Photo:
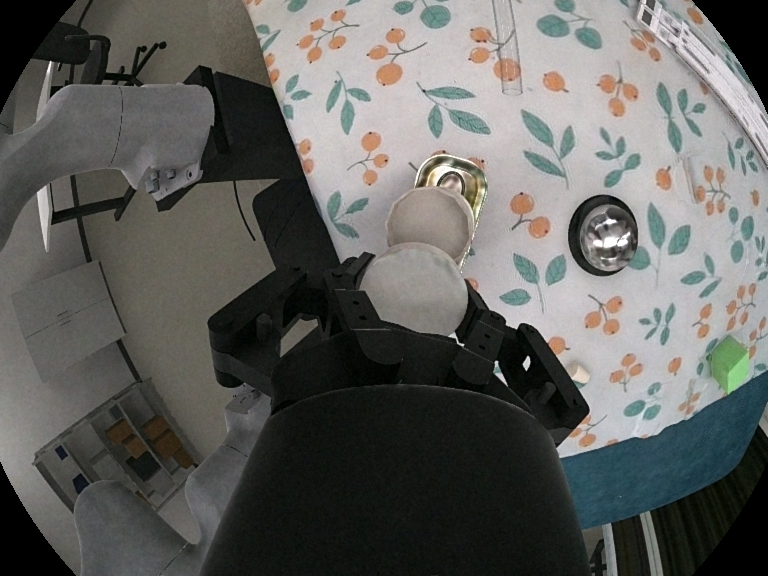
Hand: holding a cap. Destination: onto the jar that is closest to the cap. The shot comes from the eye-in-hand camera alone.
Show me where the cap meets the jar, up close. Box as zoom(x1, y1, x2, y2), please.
zoom(300, 160, 590, 450)
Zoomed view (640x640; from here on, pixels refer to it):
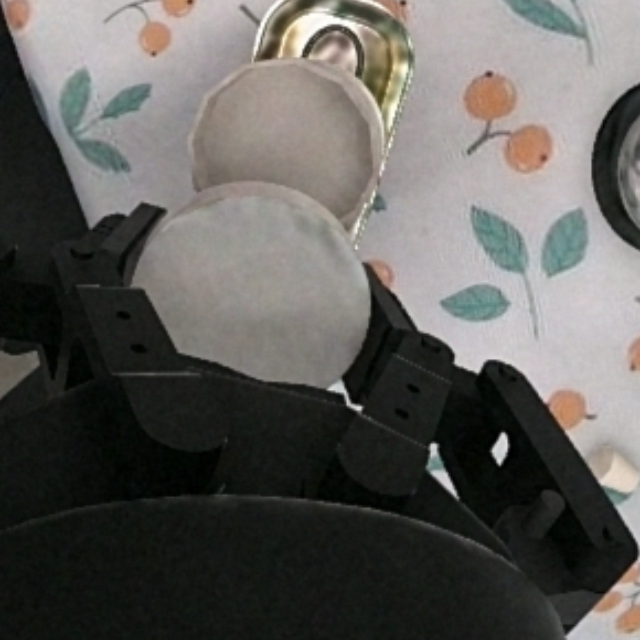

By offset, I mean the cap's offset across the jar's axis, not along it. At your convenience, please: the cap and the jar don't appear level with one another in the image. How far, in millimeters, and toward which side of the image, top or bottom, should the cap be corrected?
Toward the top, 31.2 mm

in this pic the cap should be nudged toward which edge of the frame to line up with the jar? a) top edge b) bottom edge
a

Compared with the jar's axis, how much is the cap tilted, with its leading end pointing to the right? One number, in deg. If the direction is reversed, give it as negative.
-14

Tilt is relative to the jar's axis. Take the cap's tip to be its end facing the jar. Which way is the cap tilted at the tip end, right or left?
Left

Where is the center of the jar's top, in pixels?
[281, 156]

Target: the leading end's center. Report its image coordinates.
[249, 293]

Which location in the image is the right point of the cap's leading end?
[362, 294]

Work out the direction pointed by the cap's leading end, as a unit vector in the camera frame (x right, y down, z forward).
[0.07, -0.38, 0.92]

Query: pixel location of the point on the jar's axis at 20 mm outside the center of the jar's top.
[265, 168]

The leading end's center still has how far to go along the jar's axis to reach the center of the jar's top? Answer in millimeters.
Unclear from nearly end-on: probably 9 to 26 mm. A look from the side would settle it.

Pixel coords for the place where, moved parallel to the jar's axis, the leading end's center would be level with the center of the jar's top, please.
[261, 274]

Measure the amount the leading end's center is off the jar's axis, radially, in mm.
31.5 mm
